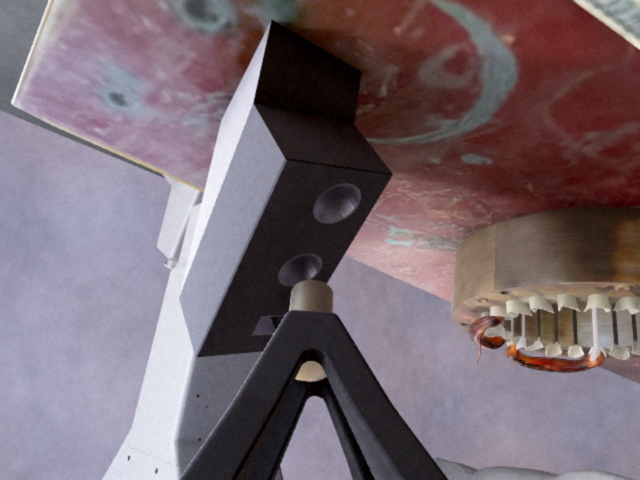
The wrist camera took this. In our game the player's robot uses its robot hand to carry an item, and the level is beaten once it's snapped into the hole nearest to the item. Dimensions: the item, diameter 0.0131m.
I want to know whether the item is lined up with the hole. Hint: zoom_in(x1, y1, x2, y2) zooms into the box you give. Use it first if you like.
zoom_in(220, 210, 420, 410)
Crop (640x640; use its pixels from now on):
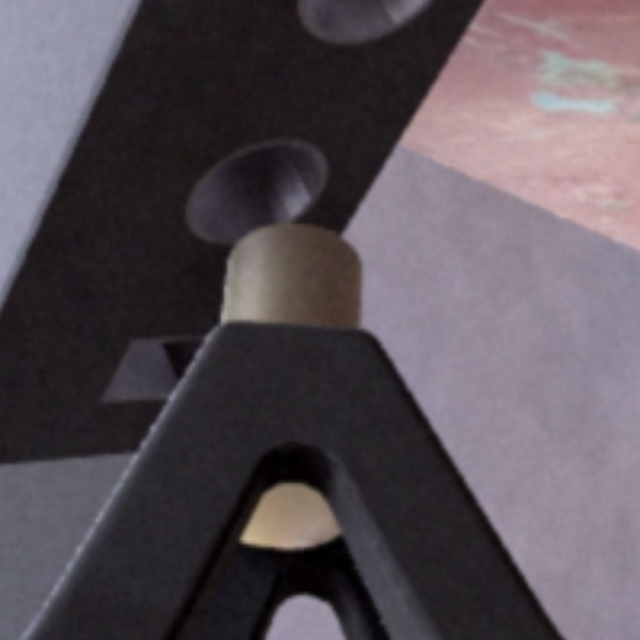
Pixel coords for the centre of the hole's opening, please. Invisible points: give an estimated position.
(257,193)
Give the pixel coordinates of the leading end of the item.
(295,266)
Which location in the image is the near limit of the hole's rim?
(239,156)
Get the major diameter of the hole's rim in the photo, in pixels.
135 px
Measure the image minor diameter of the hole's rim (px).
80 px
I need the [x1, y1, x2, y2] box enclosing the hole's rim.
[193, 145, 320, 239]
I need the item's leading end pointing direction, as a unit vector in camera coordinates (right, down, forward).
[0.05, -0.70, 0.71]
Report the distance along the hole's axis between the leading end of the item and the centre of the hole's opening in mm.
11.6 mm
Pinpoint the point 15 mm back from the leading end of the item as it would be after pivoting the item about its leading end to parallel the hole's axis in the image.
(356,388)
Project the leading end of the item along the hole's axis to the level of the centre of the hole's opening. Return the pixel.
(253,181)
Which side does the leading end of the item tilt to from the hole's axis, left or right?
right
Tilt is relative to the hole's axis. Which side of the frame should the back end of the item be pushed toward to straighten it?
Right
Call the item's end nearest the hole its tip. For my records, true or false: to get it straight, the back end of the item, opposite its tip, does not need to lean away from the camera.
False
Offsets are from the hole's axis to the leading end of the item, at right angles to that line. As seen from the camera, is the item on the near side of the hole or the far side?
near
